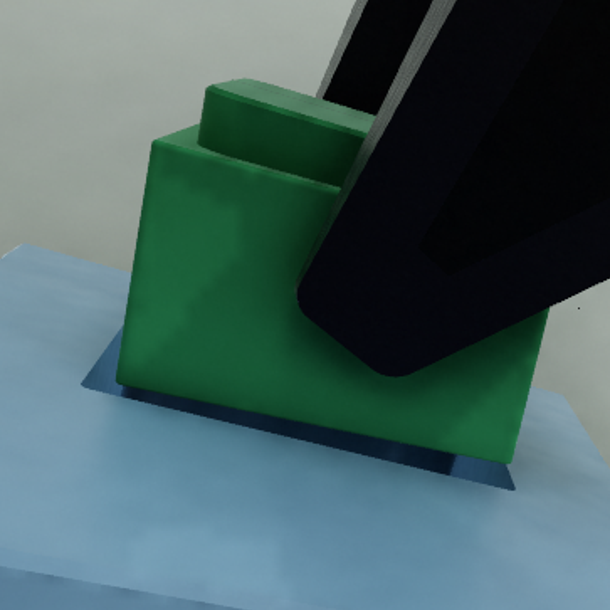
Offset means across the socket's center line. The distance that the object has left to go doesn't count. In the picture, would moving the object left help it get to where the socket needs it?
Yes

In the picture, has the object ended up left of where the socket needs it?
No

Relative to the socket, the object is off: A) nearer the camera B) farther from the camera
A

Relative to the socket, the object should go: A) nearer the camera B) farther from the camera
B

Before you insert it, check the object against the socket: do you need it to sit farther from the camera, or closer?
Farther

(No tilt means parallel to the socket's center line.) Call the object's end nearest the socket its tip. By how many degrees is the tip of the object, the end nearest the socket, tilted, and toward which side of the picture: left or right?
3° to the right

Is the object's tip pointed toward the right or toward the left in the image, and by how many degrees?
Toward the right, 3°
